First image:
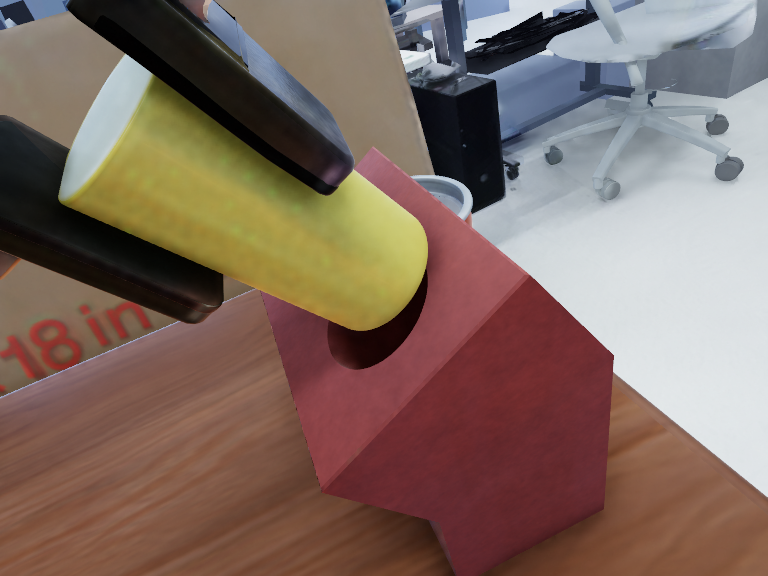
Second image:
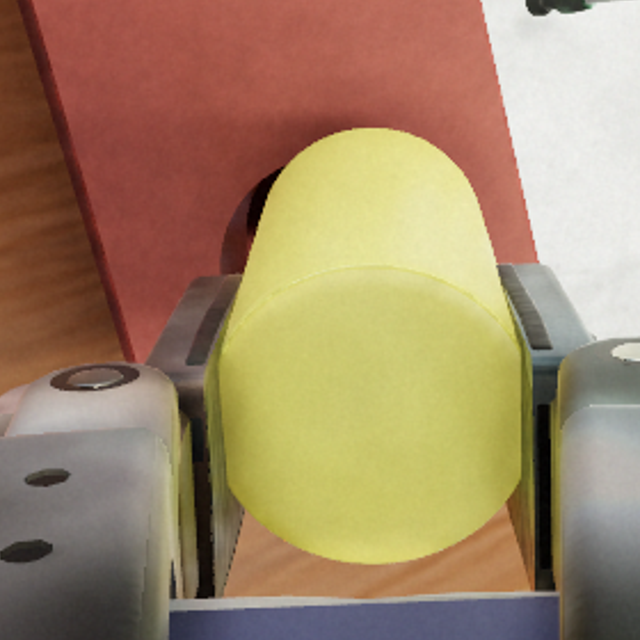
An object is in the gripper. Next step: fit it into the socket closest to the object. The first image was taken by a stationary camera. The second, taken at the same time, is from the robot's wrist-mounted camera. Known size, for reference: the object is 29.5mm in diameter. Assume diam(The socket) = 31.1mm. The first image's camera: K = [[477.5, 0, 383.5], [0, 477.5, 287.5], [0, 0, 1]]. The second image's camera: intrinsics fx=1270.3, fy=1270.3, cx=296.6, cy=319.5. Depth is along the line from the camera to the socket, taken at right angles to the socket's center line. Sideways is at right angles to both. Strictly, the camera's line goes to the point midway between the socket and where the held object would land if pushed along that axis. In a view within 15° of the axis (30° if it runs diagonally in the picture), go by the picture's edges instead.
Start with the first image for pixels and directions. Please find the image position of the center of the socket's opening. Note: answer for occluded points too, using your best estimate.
(373, 305)
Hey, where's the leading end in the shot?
(375, 269)
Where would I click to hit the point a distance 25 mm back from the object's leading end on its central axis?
(291, 219)
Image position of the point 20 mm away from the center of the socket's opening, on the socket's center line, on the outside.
(307, 263)
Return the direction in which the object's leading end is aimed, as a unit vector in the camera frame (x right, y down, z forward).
[0.63, 0.35, 0.69]
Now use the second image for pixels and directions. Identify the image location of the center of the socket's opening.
(332, 269)
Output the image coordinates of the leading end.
(371, 237)
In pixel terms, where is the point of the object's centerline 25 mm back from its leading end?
(370, 297)
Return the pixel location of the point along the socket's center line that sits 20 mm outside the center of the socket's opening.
(326, 296)
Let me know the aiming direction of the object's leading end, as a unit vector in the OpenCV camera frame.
[0.06, -0.34, 0.94]
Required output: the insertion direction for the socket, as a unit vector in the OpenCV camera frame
[0.06, -0.21, 0.98]
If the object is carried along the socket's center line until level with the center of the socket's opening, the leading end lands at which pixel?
(371, 232)
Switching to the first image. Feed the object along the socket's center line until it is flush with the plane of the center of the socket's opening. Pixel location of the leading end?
(386, 277)
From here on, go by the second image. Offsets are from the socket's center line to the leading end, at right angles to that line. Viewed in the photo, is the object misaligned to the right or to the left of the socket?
Right
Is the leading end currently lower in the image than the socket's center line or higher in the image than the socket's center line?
Higher
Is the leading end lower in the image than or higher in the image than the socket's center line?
Higher
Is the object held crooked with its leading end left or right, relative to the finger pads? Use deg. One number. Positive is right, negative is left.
0
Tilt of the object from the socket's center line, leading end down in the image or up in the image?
Up
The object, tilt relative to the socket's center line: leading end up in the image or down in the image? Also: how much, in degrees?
8° up
